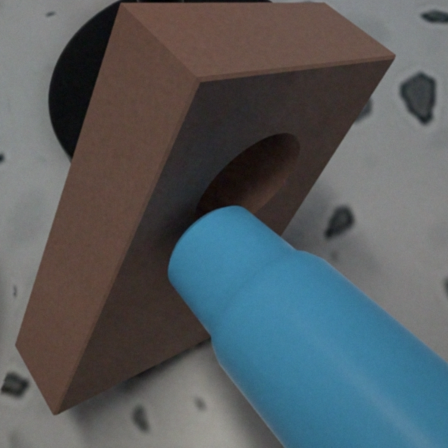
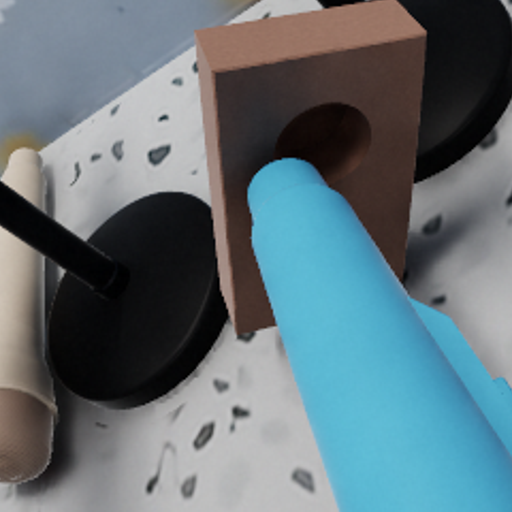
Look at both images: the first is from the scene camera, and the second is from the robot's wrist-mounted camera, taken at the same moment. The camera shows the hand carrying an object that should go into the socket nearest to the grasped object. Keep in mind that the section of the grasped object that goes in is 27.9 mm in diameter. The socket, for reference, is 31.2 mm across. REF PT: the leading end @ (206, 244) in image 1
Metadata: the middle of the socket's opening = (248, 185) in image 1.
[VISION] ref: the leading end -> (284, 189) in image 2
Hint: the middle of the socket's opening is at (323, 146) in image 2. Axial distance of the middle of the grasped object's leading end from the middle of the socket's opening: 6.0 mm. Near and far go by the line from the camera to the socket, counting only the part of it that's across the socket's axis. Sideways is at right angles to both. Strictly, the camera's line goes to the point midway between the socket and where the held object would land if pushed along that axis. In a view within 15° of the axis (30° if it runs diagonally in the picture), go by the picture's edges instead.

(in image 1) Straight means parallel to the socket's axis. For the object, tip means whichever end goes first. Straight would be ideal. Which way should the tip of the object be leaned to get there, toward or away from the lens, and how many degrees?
Toward the lens, 8°
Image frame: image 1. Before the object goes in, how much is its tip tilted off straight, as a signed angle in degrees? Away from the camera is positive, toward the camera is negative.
+8°
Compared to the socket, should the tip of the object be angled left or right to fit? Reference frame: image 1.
Right.
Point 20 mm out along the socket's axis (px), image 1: (307, 248)
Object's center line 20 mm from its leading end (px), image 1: (268, 307)
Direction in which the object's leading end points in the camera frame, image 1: [-0.58, -0.54, 0.61]
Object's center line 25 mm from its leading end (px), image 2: (306, 236)
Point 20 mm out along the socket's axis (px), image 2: (347, 187)
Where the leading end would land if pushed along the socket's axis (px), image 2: (278, 177)
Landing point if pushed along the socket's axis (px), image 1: (190, 224)
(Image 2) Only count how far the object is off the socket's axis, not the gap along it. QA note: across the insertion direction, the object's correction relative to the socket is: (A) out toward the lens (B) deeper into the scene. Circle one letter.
A
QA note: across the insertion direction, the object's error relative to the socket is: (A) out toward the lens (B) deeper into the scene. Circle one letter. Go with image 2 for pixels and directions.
B
